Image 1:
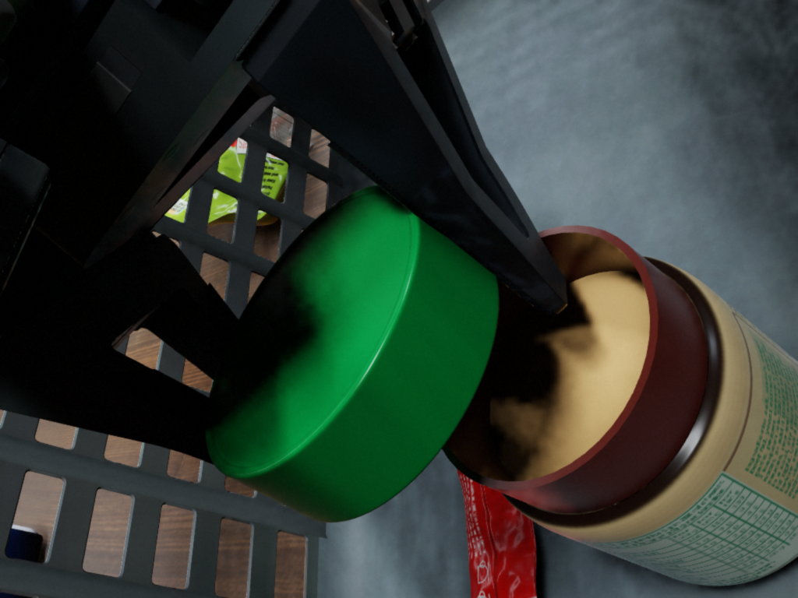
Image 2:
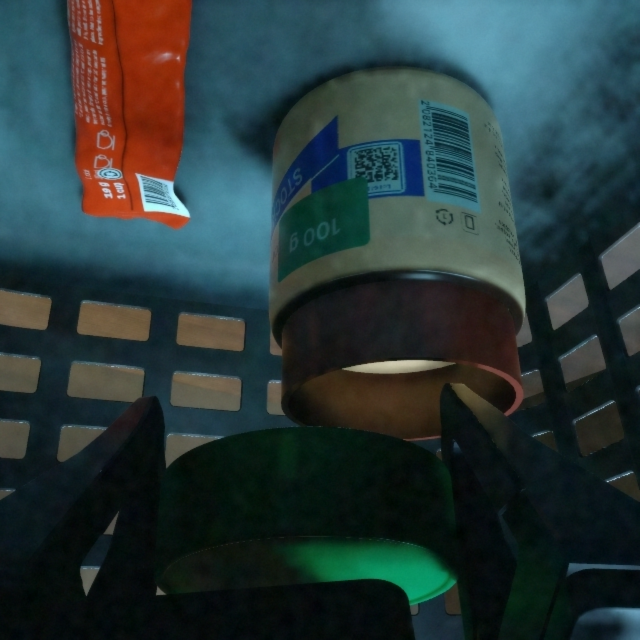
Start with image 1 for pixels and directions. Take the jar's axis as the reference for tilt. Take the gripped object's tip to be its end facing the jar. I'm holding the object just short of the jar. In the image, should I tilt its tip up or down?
Up

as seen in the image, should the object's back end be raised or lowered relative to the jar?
it should be lowered.

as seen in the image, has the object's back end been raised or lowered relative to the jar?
it's been raised.

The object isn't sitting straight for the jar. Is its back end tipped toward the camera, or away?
Away

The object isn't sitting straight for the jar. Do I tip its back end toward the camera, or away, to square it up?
Toward

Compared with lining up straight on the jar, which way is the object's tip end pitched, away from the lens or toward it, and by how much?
Toward the lens, 6°

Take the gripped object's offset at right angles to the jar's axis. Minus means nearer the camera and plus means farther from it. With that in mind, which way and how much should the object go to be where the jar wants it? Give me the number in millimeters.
-14.5 mm

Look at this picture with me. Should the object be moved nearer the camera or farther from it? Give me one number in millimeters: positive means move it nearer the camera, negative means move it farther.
+14.5 mm

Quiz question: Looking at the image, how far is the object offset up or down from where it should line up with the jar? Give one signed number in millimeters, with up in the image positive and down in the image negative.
-18.2 mm
